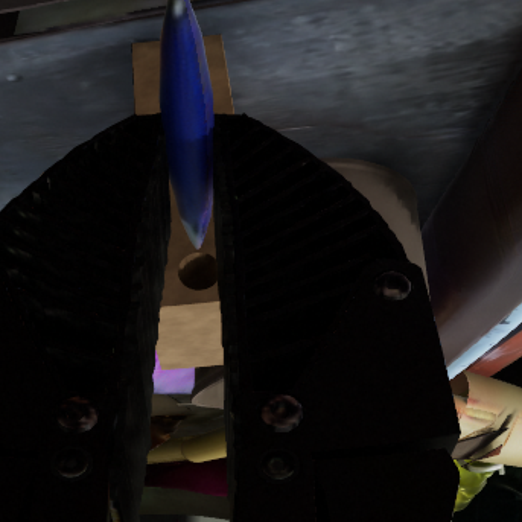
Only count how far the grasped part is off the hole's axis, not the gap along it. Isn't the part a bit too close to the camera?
No

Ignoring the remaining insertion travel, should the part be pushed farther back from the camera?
No.
